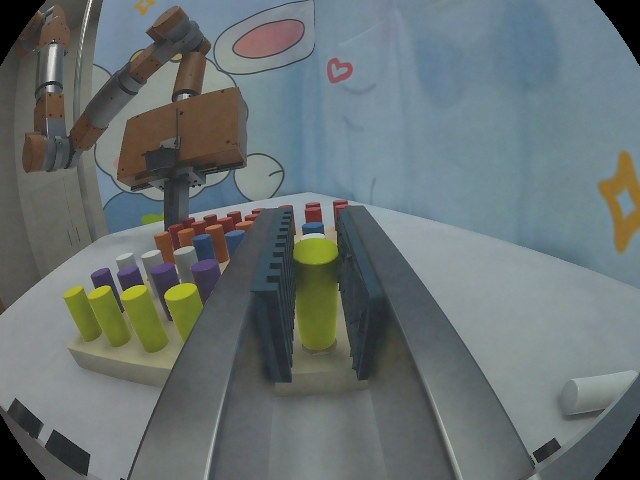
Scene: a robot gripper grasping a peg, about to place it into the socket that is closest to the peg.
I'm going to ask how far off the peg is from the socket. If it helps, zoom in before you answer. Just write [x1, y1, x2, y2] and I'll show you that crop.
[210, 200, 410, 400]
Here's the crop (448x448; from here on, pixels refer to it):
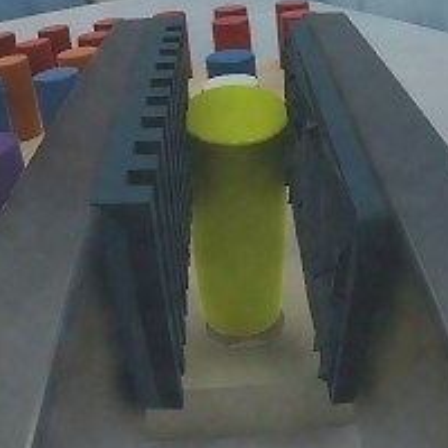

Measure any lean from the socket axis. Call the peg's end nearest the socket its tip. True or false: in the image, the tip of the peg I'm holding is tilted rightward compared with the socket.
False

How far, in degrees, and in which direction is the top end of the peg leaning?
3° to the right

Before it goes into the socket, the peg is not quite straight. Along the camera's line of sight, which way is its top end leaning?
Toward the camera

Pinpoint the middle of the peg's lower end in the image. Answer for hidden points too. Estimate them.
x=241, y=304

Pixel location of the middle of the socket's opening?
x=245, y=320

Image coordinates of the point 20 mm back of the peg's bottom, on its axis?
x=238, y=223

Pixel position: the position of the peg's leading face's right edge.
x=281, y=300

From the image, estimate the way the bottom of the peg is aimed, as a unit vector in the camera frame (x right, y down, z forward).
[0.01, 0.86, 0.51]

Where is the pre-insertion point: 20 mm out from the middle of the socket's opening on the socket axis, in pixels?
x=234, y=230

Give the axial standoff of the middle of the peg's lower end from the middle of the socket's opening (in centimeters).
0.54

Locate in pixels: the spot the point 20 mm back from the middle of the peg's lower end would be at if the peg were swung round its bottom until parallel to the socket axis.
x=228, y=207

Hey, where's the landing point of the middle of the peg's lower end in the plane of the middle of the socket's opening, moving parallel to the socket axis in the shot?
x=243, y=326

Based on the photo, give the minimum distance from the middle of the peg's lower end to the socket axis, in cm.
0.15

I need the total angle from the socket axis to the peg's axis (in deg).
13
